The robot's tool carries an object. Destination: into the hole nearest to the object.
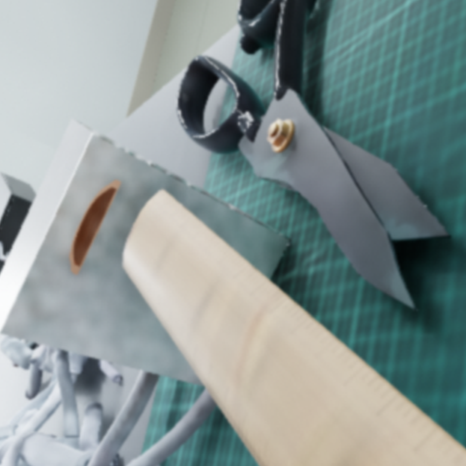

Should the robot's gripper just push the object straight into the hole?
Not yet. Move the object 10.3 mm left and 1.6 mm toward the bottom of the picture. Then slide it straight in.
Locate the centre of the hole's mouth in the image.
[90, 225]
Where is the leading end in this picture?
[139, 227]
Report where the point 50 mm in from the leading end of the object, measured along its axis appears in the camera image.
[188, 283]
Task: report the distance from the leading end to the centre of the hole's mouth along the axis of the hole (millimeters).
18.3 mm
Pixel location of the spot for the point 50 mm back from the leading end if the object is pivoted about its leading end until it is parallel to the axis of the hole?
[192, 279]
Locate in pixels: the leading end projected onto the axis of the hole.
[102, 240]
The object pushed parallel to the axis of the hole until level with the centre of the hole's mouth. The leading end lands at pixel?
[124, 213]
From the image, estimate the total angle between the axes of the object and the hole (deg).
1.7 degrees
